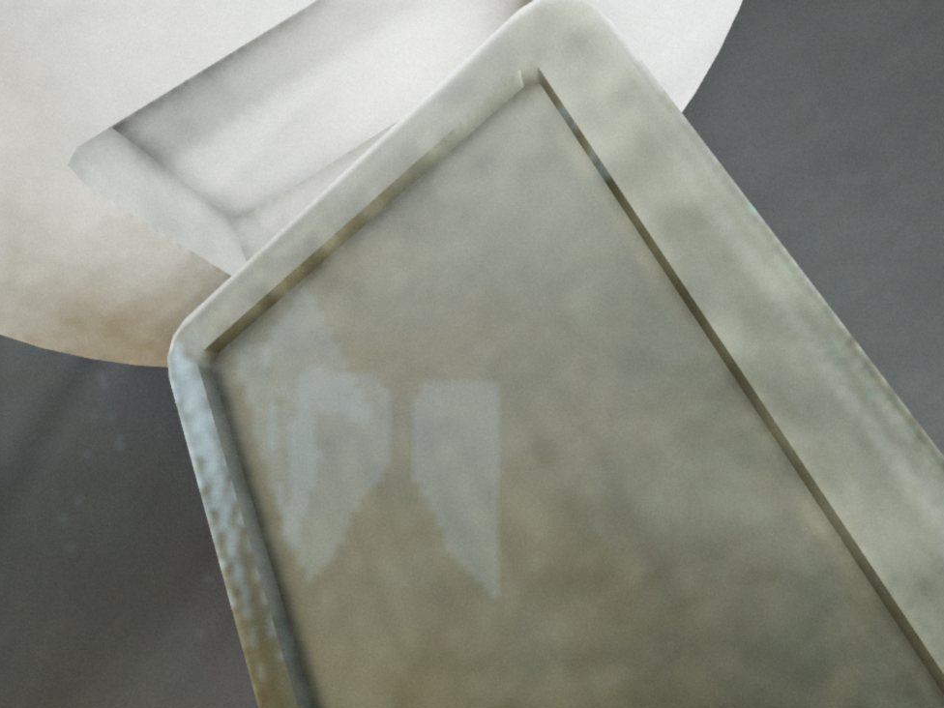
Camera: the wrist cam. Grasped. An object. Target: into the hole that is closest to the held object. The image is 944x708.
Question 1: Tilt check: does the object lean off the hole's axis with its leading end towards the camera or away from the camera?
away

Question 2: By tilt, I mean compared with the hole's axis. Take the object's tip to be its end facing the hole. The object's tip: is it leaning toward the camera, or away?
away

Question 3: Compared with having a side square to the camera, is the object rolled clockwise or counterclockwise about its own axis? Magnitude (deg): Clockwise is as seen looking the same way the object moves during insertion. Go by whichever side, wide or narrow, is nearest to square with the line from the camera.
22.4° counterclockwise

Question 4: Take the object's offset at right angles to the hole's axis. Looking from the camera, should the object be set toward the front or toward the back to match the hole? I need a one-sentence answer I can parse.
It should be set toward the front.

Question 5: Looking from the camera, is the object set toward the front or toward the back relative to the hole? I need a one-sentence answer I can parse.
It is set toward the back.

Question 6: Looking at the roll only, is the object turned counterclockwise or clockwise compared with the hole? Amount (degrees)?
16.0° counterclockwise

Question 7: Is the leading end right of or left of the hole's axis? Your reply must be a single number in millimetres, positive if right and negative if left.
0.4

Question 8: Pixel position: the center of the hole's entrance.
[370, 126]

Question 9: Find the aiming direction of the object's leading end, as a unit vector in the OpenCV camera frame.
[-0.41, -0.83, 0.38]

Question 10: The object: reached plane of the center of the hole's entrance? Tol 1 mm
no

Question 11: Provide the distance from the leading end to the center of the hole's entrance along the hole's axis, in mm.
13.9

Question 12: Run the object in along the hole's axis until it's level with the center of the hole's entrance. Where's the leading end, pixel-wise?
[379, 138]

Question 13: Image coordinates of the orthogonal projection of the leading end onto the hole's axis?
[418, 223]

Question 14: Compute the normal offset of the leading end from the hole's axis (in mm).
2.2
